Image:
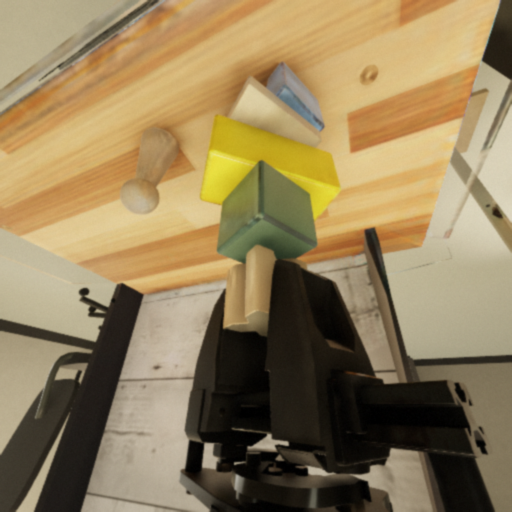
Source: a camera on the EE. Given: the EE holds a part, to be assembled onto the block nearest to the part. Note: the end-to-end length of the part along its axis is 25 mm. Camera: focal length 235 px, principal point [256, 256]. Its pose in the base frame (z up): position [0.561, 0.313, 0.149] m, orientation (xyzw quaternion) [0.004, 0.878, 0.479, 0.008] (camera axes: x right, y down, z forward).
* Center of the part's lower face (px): [265, 267]
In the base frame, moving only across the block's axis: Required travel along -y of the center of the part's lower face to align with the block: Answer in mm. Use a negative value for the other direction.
9
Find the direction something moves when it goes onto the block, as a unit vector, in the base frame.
[0.00, 0.00, -1.00]
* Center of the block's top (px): [265, 250]
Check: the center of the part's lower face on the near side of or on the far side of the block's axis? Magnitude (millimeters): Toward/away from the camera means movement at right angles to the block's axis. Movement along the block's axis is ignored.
Far side, 9 mm
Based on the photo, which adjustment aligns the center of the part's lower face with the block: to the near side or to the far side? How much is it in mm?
Near side, 9 mm
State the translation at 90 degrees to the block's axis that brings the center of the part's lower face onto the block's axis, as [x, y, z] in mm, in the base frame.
[0.0, -8.9, 0.0]
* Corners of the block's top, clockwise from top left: [214, 253], [260, 214], [319, 246], [269, 275]
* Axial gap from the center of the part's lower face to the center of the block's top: 2 mm
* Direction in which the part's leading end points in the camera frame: [0.00, -0.84, 0.54]
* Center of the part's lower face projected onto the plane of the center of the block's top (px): [265, 262]
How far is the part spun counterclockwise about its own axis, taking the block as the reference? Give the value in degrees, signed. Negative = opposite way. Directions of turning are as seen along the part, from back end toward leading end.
5
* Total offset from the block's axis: 9 mm
